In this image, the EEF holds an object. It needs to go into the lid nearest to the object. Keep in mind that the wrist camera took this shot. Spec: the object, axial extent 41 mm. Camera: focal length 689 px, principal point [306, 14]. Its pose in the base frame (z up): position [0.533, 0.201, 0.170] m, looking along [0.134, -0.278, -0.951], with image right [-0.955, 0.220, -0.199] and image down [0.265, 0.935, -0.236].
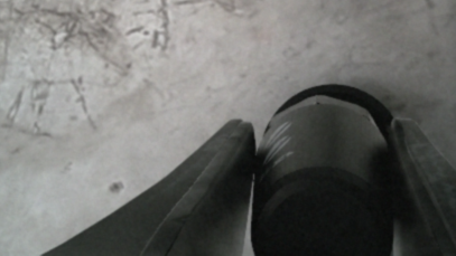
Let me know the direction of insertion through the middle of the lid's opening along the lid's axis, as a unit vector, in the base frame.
[0.00, 0.00, -1.00]
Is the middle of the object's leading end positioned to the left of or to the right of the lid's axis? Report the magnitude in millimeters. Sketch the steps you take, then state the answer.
Leading end at [323, 157], lid at [331, 158]
Gap along the axis ≈ 6.8 mm
Pushed straight in, it lands at [328, 158]
Its miss has a component of 2.4 px to the left
Scale that way ≈ 4.06 px/mm
Offset = 2.4 / 4.06 = 0.6 mm
Answer: left, 0.6 mm
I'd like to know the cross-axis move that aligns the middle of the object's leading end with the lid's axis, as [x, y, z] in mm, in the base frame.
[-0.6, 0.1, 0.0]
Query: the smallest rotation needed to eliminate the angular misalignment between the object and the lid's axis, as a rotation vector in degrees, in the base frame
[24, 4, 0]
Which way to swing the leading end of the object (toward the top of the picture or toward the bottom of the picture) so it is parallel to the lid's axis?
down
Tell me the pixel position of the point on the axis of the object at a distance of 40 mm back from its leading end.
[321, 237]
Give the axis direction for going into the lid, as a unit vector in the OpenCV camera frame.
[0.20, 0.24, 0.95]
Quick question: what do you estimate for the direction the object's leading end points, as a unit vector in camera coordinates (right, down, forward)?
[0.03, -0.15, 0.99]
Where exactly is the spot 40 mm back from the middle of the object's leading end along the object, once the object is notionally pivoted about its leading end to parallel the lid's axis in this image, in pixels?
[284, 148]
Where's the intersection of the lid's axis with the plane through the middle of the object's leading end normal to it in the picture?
[326, 157]
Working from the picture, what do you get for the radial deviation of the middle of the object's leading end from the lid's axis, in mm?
0.6 mm
